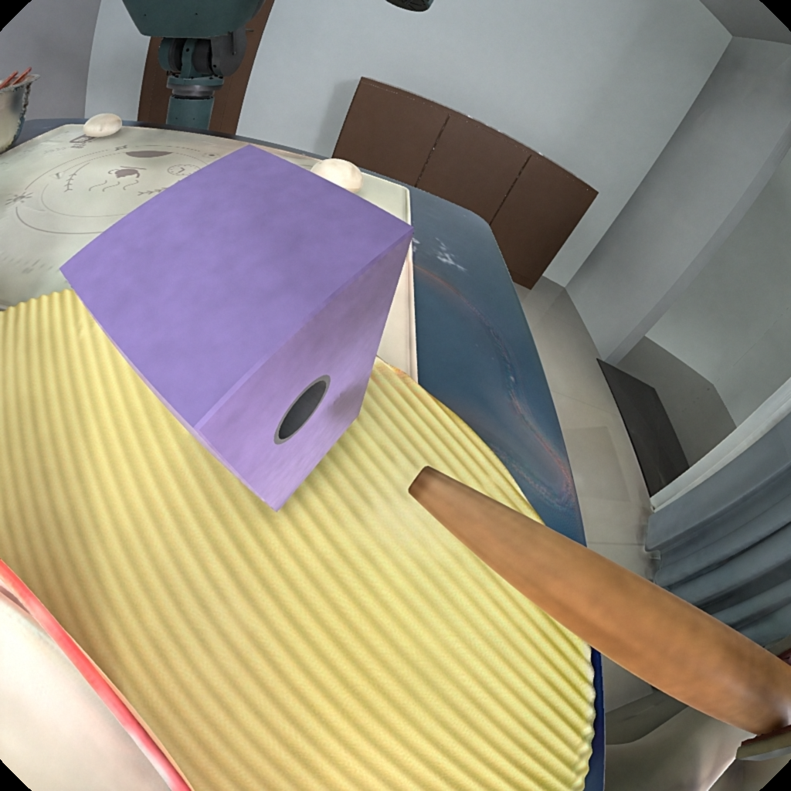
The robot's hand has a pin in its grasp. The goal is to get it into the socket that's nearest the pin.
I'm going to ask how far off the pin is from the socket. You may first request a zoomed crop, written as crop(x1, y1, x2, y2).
crop(170, 260, 600, 690)
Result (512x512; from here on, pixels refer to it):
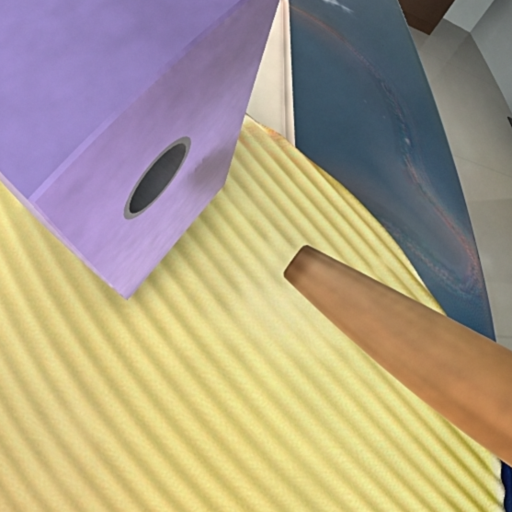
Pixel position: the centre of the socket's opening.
[158, 178]
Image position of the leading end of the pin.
[293, 259]
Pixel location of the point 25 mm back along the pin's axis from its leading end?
[394, 329]
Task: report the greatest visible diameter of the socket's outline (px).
87 px
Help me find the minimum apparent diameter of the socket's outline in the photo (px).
23 px
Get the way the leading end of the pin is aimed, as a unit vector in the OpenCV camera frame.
[-0.80, -0.56, 0.22]
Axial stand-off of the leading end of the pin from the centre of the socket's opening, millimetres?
30 mm
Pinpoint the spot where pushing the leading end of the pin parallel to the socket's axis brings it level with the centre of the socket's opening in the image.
[175, 169]
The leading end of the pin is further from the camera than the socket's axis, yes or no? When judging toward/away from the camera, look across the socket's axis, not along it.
yes
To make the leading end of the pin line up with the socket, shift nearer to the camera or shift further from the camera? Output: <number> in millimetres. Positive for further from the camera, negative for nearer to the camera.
-6
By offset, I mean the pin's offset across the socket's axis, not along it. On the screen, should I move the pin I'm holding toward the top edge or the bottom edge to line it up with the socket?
bottom
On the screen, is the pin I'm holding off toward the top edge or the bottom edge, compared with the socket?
top
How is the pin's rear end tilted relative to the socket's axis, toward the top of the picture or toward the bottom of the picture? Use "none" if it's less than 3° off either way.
none
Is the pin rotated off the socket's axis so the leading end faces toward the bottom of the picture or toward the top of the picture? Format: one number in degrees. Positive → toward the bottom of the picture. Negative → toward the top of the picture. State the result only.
0.4
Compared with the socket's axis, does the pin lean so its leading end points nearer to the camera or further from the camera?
further
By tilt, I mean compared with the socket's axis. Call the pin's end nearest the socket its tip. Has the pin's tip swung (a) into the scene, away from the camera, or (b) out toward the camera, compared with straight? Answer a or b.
a
